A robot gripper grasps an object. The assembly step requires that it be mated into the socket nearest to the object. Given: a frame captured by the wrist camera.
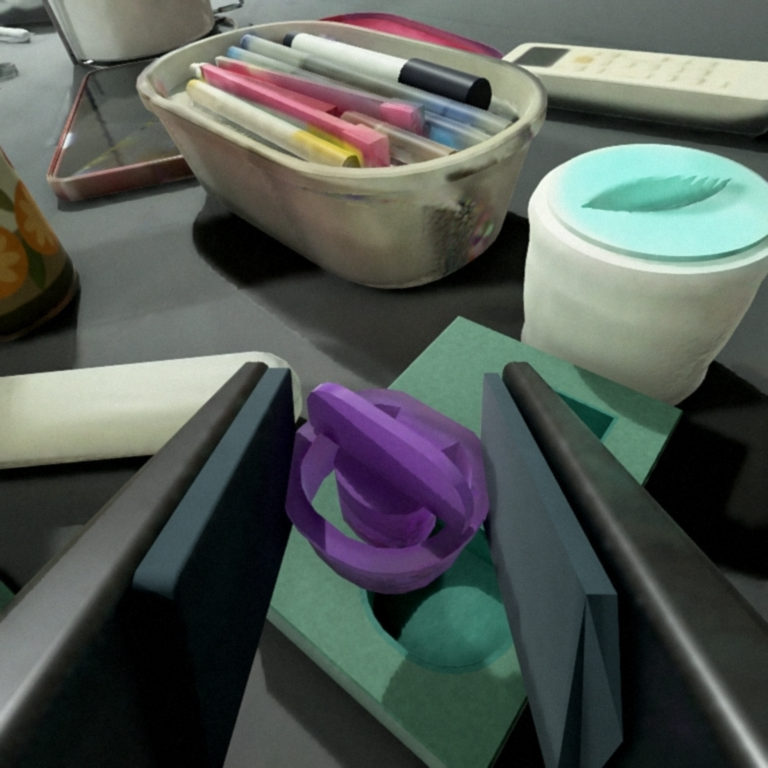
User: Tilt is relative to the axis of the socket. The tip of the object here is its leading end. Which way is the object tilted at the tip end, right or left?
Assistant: Left
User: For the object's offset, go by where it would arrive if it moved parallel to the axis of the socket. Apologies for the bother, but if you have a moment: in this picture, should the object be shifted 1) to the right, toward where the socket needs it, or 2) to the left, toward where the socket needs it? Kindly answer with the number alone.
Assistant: 1
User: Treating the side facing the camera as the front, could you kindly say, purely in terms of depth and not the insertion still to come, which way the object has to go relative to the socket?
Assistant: Toward the front
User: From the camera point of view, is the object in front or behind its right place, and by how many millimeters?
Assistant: Behind, 1 mm
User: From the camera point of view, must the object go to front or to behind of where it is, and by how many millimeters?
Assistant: To front, 1 mm
